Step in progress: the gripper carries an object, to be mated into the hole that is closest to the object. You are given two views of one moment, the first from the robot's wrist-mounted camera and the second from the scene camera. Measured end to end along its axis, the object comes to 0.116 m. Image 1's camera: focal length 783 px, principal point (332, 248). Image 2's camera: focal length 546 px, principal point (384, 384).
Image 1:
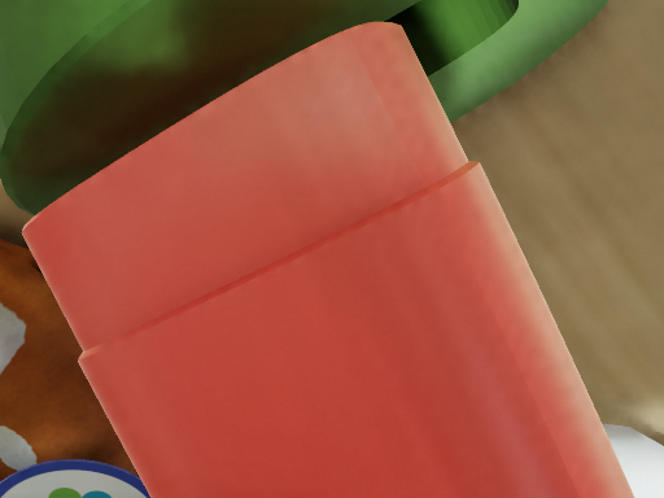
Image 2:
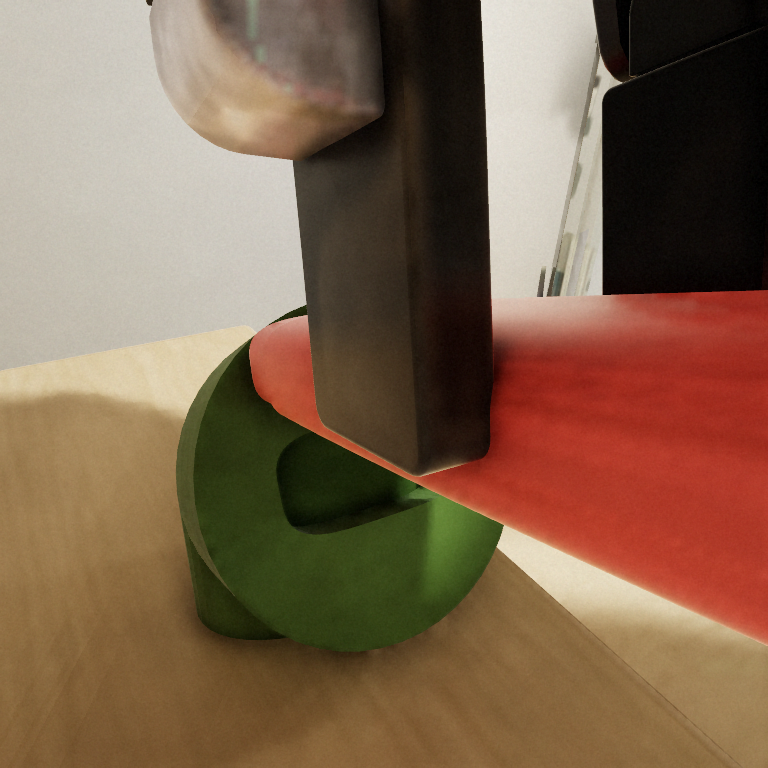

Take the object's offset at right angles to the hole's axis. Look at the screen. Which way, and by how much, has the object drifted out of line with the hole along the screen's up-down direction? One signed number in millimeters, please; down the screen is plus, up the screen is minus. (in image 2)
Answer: -25.3 mm
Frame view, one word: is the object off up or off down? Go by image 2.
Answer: up
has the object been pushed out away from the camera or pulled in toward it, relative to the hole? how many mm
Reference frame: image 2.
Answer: pulled in toward the camera, 6.0 mm
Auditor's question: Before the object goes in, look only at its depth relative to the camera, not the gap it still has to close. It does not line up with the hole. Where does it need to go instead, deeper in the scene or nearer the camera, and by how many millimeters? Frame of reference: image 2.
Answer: Deeper in the scene, 6.0 mm
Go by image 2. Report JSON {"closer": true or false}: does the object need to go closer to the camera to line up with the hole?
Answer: {"closer": false}
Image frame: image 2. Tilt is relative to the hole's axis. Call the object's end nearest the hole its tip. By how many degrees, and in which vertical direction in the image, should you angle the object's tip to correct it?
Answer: 12.8° down
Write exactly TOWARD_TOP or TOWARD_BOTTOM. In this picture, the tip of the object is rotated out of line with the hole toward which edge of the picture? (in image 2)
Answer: TOWARD_TOP
